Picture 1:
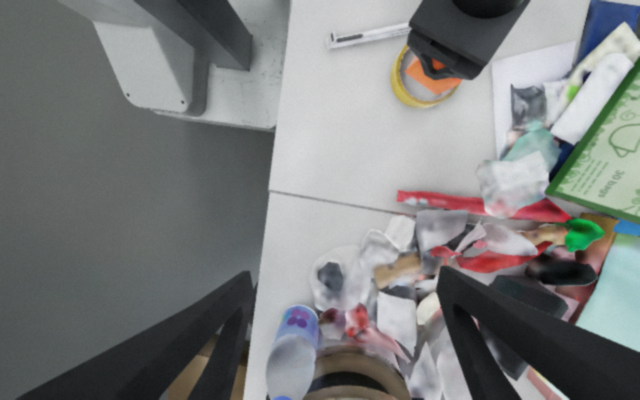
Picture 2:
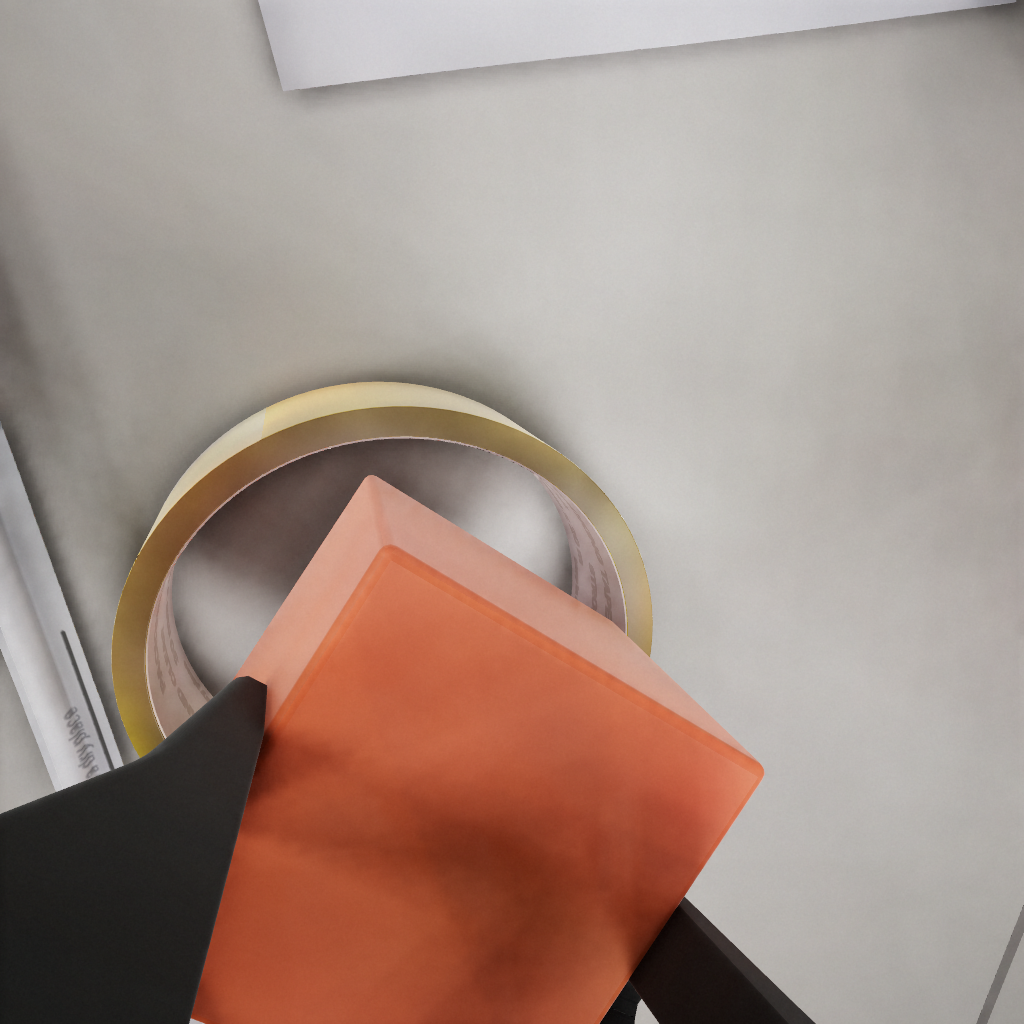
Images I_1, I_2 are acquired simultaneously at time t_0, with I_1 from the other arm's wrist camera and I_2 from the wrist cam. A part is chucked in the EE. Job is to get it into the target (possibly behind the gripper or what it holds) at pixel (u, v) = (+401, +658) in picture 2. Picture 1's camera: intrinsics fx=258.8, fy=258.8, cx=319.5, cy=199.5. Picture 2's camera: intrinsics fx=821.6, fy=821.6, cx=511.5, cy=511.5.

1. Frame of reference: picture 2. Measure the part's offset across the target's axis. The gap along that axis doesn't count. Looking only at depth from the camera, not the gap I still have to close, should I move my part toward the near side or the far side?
Toward the near side.

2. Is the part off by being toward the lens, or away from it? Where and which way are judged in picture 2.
Away from the lens, 1.5 mm.

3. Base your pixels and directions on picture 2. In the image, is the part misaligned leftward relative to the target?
No

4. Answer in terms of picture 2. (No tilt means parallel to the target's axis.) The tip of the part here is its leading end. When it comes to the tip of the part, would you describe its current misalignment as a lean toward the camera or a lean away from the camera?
Away
